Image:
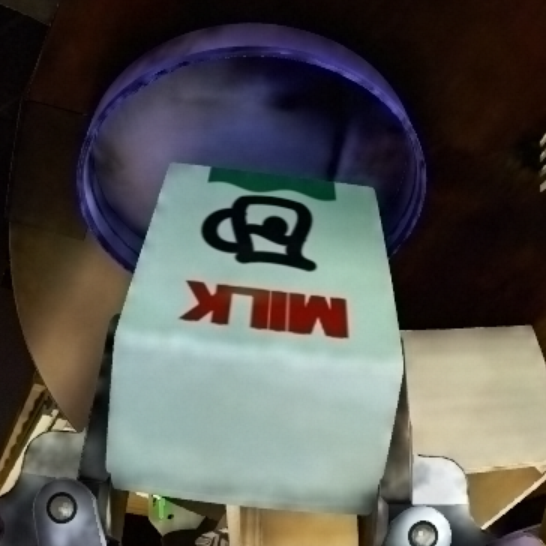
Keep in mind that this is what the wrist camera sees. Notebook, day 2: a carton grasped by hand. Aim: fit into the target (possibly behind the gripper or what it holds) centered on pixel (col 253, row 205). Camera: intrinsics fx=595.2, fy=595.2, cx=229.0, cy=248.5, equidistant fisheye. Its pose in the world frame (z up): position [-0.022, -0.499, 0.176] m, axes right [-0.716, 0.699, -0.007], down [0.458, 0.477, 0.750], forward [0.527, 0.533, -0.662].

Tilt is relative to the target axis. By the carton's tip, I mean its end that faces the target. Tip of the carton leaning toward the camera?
No
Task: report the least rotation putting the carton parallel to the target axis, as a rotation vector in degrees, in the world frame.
[-8, 2, 0]
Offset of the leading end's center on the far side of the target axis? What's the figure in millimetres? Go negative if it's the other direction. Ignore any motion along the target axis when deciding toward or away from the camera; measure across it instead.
8.0
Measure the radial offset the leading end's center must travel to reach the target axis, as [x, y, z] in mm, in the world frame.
[-3.4, -7.7, 0.0]
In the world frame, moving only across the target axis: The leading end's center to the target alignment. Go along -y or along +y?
-y
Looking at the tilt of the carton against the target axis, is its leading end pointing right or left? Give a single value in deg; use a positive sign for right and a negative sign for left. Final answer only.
4
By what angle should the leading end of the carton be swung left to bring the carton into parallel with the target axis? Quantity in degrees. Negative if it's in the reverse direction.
4
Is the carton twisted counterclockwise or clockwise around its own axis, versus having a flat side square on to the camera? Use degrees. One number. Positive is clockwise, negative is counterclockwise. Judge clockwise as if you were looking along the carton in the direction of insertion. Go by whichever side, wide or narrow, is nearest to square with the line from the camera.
5
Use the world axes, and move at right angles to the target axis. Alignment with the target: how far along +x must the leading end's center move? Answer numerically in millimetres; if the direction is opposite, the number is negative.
-3.4
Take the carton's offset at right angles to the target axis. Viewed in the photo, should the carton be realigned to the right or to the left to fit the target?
Left
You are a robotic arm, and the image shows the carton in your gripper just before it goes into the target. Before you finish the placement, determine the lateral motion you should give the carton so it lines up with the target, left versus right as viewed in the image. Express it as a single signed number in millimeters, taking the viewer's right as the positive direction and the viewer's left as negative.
-2.4 mm
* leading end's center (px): (263, 249)
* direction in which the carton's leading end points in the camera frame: [0.08, -0.65, 0.75]
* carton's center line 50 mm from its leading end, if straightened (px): (269, 421)
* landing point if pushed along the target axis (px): (262, 225)
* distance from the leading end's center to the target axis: 8.4 mm
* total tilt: 9°
